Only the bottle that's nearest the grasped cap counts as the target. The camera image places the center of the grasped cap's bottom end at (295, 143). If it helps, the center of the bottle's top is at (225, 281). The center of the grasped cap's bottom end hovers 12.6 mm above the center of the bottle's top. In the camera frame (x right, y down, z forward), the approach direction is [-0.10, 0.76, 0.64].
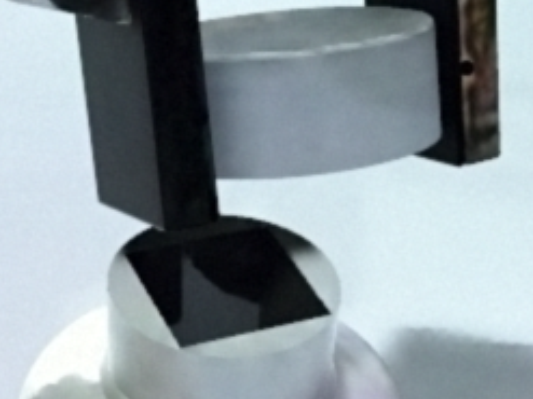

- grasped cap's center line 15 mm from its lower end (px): (285, 31)
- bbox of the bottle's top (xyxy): [108, 214, 342, 356]
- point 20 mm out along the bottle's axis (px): (234, 153)
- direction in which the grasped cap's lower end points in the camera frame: [0.08, 0.94, 0.34]
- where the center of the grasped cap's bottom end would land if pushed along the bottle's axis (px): (288, 220)
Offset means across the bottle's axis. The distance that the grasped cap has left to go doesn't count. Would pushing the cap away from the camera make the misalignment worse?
Yes
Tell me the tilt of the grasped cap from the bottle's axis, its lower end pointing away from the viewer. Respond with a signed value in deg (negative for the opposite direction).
-20
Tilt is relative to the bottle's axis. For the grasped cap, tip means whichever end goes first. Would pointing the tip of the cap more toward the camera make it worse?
Yes
